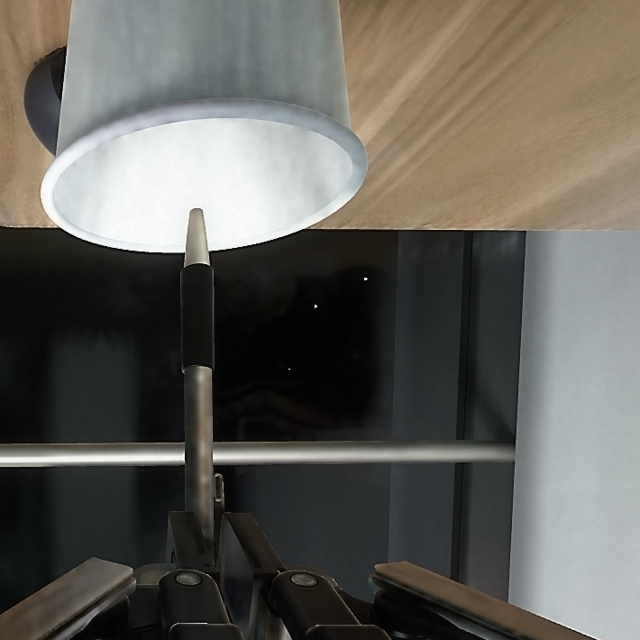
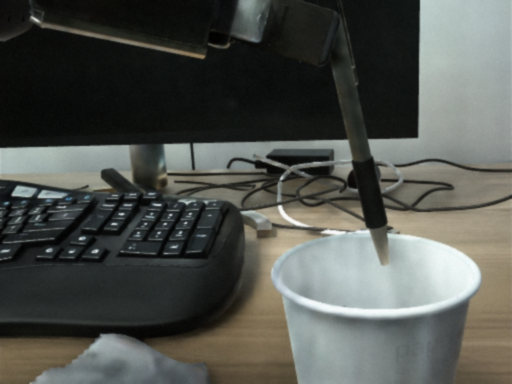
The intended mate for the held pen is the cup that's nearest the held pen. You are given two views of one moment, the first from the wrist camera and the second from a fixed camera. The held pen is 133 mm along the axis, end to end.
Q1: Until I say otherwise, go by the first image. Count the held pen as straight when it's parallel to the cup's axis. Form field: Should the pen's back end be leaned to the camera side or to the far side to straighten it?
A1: The back end should be leaned 12° to the far side.
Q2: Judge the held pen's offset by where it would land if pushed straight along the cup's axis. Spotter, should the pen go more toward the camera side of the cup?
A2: Yes
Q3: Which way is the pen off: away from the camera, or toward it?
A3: away
